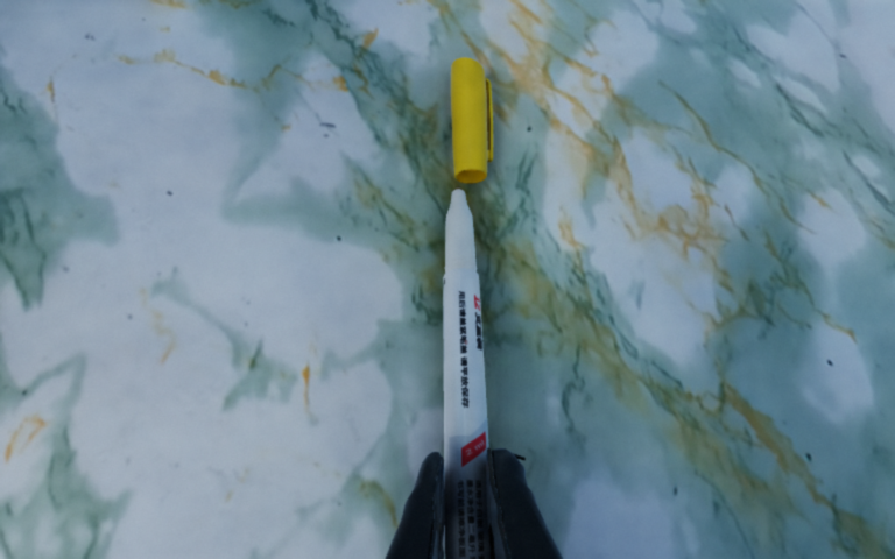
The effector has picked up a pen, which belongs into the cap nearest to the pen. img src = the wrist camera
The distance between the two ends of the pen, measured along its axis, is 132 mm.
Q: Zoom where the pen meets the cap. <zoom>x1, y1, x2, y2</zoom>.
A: <zoom>400, 100, 570, 270</zoom>
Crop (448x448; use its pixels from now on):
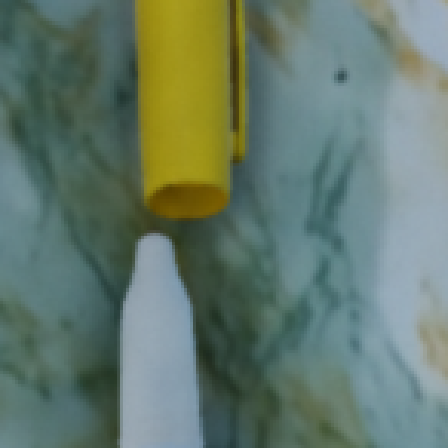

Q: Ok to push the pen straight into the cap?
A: No. Tilt the pen's tail end 15 deg farther from the camera, pivoting on its leading end. Move the pen 4.2 mm right and 3.8 mm farther from the camera. Then guide it straight in.
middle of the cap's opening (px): (187, 201)
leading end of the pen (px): (154, 228)
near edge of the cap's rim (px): (187, 183)
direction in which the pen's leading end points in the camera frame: [-0.01, -0.87, 0.49]
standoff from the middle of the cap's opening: 5.4 mm
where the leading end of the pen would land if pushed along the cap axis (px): (153, 188)
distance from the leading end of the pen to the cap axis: 5.6 mm
